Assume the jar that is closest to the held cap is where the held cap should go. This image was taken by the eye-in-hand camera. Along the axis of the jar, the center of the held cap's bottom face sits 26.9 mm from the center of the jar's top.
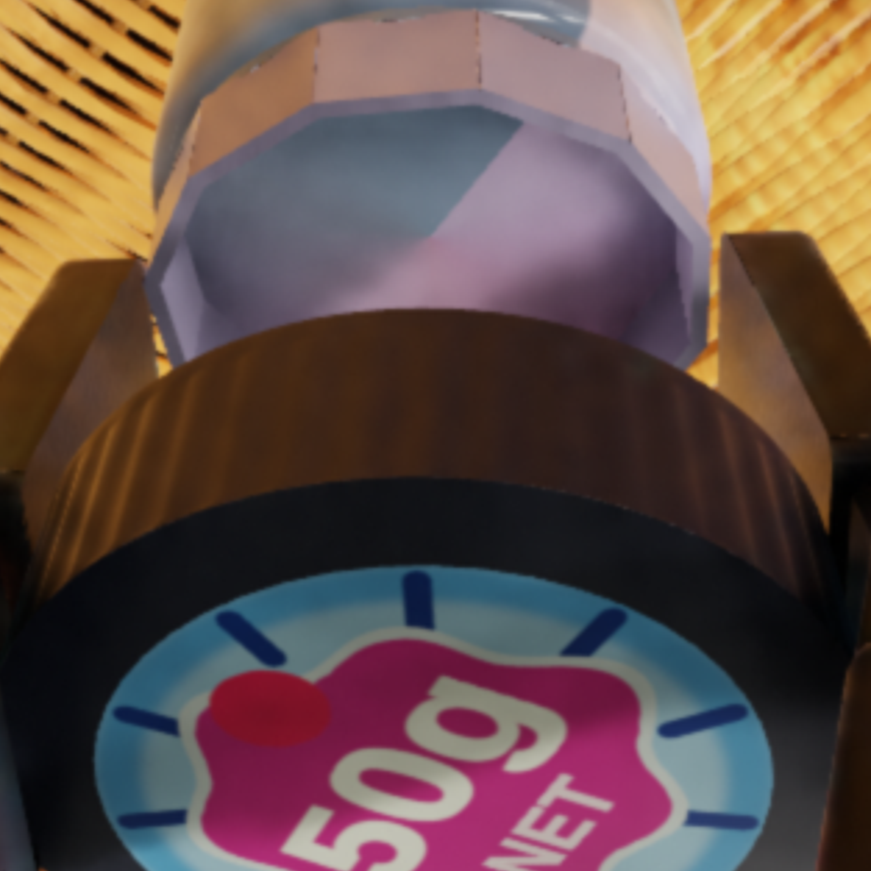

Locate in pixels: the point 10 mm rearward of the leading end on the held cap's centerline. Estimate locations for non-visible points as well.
(428, 743)
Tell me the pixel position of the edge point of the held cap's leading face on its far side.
(428, 836)
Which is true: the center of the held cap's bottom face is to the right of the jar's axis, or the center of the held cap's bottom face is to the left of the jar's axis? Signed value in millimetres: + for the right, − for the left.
0
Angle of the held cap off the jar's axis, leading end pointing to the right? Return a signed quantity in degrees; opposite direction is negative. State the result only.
0.6
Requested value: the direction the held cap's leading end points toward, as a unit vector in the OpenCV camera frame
[0.04, -0.56, 0.82]
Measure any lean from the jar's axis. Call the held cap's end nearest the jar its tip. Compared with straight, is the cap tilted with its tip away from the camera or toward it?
It's tilted with its tip away from the camera.
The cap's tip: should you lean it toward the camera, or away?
toward
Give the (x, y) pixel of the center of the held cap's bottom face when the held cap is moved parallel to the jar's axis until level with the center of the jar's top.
(432, 316)
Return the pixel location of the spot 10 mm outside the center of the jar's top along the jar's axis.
(428, 412)
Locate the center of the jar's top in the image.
(429, 315)
